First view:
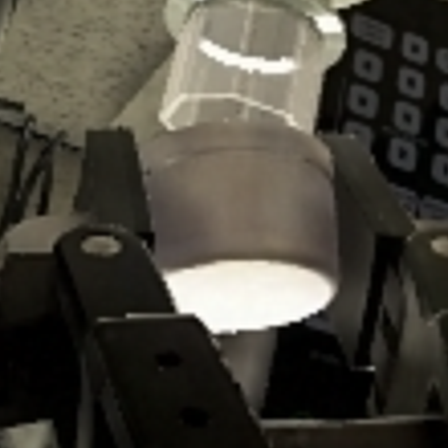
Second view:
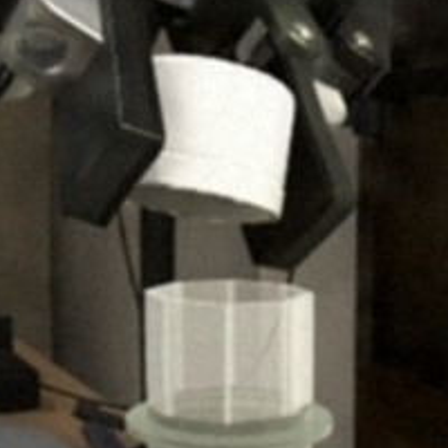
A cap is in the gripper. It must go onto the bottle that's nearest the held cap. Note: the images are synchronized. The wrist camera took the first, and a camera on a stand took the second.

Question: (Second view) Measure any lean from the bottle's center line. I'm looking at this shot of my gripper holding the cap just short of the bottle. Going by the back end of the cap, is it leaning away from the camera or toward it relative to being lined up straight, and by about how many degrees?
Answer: Away from the camera, 10°
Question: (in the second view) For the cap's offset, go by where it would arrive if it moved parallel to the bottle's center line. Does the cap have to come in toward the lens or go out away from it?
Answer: in
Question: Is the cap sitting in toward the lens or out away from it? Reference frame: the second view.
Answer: out
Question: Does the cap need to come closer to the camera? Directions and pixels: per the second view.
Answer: Yes.
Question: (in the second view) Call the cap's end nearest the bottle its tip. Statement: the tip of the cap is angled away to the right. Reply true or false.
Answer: false
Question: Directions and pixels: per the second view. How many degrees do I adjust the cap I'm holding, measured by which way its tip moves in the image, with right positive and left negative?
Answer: 9°
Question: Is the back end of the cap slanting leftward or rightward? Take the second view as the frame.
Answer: It slants rightward.
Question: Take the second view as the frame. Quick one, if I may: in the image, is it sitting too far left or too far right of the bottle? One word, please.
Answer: left
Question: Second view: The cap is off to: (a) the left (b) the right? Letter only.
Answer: a
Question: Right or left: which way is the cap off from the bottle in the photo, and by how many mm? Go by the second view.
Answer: Left, 7 mm
